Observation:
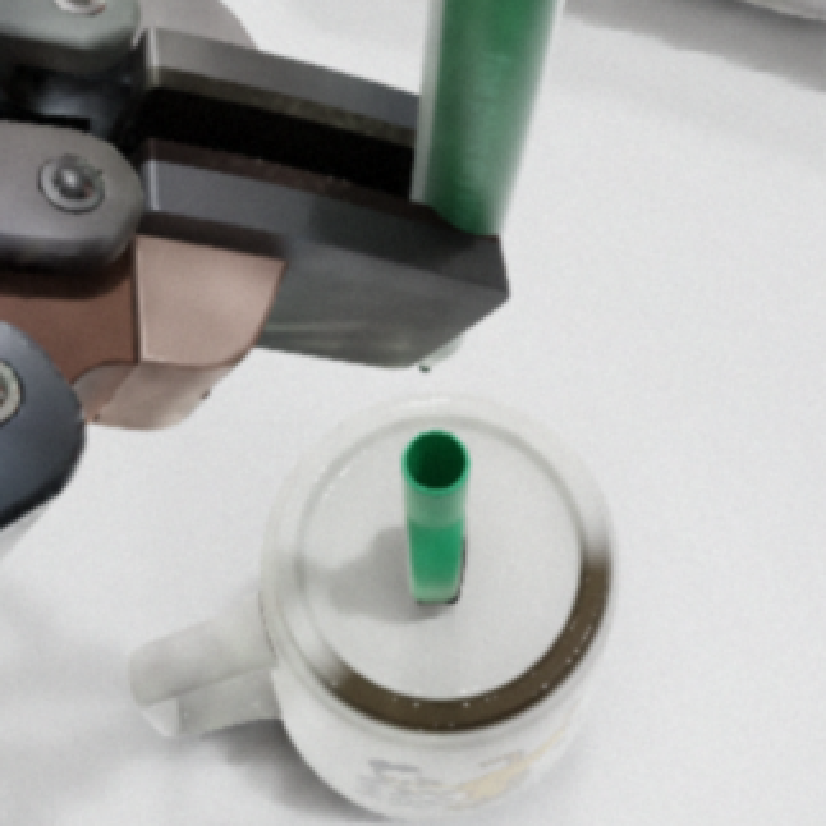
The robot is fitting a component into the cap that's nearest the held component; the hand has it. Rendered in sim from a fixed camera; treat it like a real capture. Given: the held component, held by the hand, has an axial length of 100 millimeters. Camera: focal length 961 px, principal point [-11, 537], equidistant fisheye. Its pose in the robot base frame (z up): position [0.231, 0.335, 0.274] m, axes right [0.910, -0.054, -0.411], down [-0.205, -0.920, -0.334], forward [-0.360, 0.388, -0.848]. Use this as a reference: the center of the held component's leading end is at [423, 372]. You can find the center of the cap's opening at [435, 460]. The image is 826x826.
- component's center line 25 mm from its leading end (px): [443, 288]
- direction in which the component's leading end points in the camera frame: [0.32, 0.23, 0.92]
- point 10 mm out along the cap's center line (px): [435, 431]
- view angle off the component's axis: 24 deg
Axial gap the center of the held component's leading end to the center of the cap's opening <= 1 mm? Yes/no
no
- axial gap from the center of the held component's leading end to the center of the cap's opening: 15.3 mm
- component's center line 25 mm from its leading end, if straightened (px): [417, 268]
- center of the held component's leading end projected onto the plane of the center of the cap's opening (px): [425, 421]
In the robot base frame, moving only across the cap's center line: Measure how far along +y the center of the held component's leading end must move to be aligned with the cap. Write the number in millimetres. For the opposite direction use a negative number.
-6.8
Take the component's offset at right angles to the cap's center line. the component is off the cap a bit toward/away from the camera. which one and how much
away, 6.6 mm
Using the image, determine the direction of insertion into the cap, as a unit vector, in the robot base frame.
[0.00, 0.00, -1.00]
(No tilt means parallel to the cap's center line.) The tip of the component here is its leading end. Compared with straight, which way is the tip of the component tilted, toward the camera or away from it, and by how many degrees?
Away from the camera, 6°
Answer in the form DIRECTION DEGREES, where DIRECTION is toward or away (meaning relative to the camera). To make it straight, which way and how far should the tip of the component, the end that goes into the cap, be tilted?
toward 6
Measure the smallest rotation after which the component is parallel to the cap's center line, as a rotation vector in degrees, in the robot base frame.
[-7, -5, 0]
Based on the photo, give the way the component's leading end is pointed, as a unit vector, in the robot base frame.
[-0.09, 0.13, -0.99]
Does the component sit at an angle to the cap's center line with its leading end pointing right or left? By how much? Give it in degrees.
7 deg left
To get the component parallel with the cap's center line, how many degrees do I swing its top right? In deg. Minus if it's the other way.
-7
